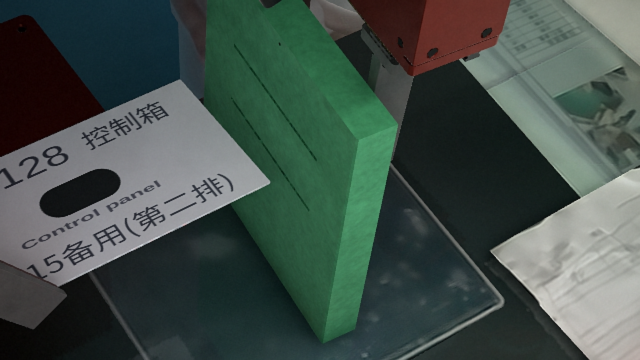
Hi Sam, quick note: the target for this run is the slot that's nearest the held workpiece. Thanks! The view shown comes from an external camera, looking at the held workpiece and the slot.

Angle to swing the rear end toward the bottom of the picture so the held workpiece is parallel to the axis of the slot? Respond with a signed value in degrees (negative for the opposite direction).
-4
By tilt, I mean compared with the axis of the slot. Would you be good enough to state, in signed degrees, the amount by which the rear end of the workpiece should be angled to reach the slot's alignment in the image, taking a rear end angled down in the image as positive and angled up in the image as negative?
-4°
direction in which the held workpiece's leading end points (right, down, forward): [0.82, -0.41, 0.40]
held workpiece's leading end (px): [224, 129]
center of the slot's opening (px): [274, 100]
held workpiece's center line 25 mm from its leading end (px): [177, 150]
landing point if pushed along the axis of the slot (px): [277, 109]
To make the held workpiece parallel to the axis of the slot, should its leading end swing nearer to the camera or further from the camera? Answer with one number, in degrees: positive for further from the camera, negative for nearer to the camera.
-2
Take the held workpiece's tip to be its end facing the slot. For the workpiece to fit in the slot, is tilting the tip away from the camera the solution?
No
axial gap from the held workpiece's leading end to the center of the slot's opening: 28 mm
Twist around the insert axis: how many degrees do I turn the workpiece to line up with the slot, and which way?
5°, clockwise
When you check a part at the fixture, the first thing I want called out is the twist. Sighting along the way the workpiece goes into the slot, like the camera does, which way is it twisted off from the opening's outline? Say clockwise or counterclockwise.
counterclockwise
